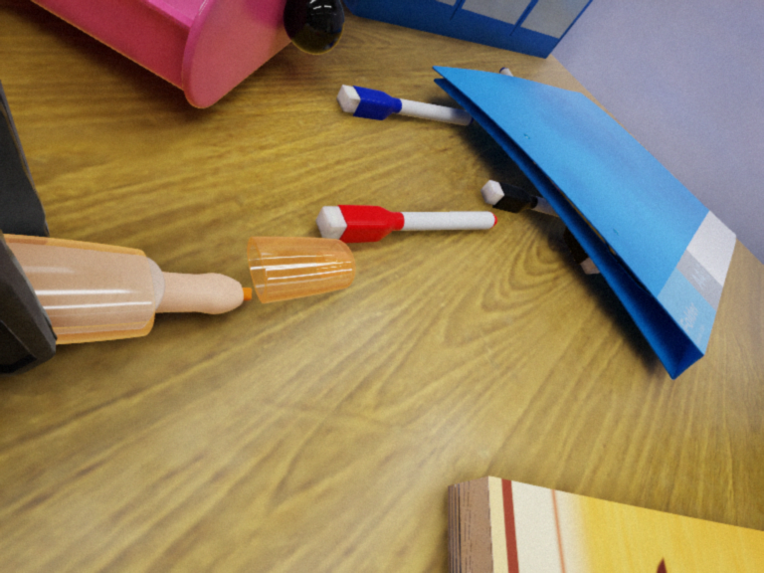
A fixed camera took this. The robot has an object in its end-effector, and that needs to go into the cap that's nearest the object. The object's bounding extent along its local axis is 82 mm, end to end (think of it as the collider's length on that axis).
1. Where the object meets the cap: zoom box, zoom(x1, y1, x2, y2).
zoom(90, 190, 290, 390)
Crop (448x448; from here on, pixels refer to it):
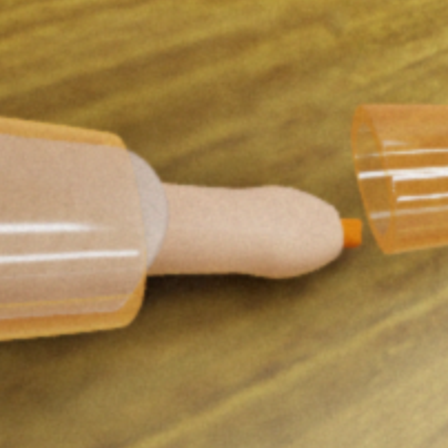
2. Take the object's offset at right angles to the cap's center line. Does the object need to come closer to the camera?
No.
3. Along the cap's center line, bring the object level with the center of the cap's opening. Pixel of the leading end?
(382, 231)
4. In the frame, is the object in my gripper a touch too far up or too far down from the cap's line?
down
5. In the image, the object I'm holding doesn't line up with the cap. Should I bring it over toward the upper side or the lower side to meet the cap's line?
upper
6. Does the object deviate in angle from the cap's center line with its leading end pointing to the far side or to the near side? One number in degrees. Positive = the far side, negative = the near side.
15
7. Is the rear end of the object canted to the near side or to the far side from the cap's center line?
near side
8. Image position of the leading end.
(363, 233)
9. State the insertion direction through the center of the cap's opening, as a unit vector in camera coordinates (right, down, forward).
[0.82, -0.10, 0.56]
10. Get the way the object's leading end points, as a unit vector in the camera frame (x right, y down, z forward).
[0.66, 0.03, 0.75]
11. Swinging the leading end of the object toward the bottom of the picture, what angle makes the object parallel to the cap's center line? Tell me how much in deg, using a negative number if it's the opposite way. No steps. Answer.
-7
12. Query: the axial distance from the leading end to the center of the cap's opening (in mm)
3.0 mm
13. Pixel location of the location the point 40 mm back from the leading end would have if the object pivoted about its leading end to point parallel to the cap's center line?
(46, 269)
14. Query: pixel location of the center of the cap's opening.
(372, 178)
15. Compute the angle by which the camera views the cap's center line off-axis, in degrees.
73°
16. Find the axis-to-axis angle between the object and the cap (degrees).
16°
